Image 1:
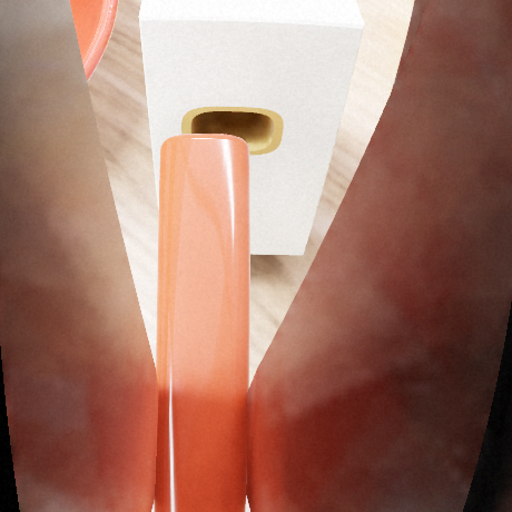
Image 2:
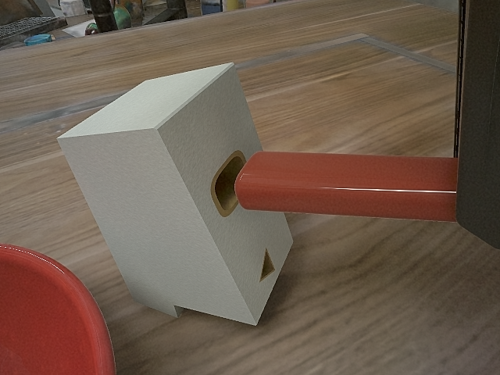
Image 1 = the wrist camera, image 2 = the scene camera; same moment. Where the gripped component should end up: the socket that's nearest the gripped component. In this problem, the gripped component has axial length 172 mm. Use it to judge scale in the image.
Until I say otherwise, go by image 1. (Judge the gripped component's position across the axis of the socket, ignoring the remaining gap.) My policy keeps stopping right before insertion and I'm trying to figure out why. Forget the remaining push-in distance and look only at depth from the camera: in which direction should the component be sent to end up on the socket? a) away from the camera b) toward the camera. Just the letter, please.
a
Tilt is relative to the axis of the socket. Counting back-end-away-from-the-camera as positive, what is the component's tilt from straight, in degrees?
4 degrees
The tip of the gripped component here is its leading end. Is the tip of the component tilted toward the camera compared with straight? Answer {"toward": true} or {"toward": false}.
{"toward": true}
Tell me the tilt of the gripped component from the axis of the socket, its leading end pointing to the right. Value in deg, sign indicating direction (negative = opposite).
-1
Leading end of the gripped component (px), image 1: (204, 144)
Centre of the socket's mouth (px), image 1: (232, 131)
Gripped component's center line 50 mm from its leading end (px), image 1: (203, 355)
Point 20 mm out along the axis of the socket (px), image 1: (233, 193)
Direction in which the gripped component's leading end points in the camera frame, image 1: [0.03, -0.87, 0.49]
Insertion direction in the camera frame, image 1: [0.05, -0.83, 0.55]
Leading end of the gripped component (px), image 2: (244, 179)
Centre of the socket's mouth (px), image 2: (232, 182)
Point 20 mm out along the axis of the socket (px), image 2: (282, 183)
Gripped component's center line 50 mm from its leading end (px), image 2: (417, 189)
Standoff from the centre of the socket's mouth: 10.9 mm
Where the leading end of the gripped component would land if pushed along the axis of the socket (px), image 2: (217, 179)
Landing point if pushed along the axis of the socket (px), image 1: (205, 112)
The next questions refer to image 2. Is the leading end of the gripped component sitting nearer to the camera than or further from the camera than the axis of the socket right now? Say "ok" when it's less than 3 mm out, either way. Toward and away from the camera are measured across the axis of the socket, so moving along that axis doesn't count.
Nearer
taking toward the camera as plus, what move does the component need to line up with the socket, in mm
-9.4 mm
